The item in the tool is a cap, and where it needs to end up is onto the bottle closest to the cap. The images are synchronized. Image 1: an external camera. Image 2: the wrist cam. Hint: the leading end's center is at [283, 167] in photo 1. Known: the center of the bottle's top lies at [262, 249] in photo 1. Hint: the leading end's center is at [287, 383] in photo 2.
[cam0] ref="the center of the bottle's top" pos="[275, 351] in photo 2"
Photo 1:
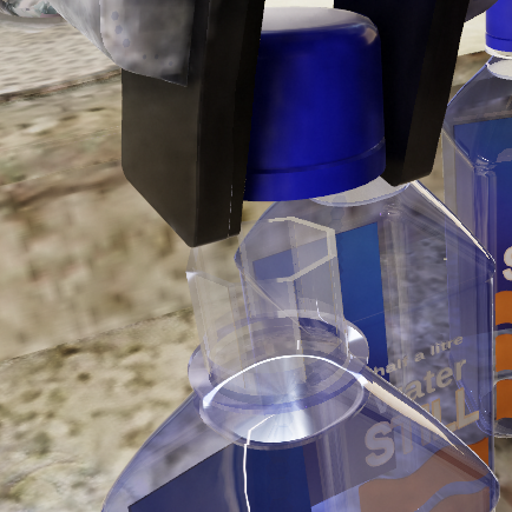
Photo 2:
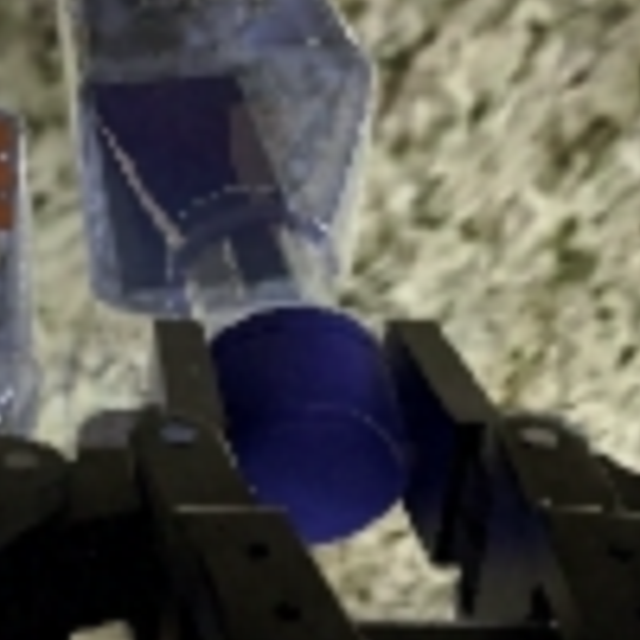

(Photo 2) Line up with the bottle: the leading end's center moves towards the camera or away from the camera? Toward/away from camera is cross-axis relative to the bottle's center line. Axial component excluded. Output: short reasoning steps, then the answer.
Photo 2: leading end at [287, 383], bottle at [275, 351]
Photo 1: leading end at [283, 167], bottle at [262, 249]
Let g be the gap along the axis, d the offset away from photo 2's camera, and s the offset to the right in photo 2
s ≈ 0.3 mm
In photo 2 it looks 5.4 mm out along the axis: 0.67 g + 0.74 d = 5.4
In photo 1 it looks 5.0 mm across the axis (right is positive): -0.77 d - 0.64 s = 5.0
Solving: g = 15.5 mm, d = -6.7 mm
Answer: away

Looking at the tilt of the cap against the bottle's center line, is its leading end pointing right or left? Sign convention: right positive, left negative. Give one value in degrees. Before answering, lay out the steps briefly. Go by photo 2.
Leading end at [287, 383]
20 mm back along its center line: [304, 477]
If it were straight, that would be at [315, 474]
The difference has a component of 12.1 px left
At about 6.97 px/mm, that's 12.1 / 6.97 = 1.7 mm
Its rear end leans asin(1.7 / 20) = 5° that way, so its leading end points right
Answer: 5
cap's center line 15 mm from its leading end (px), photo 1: [276, 70]
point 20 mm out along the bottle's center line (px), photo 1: [245, 135]
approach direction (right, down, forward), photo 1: [0.07, 0.88, 0.48]
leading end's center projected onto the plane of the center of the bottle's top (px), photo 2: [267, 322]
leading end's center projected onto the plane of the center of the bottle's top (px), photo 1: [295, 257]

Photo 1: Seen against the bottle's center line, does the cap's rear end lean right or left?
right
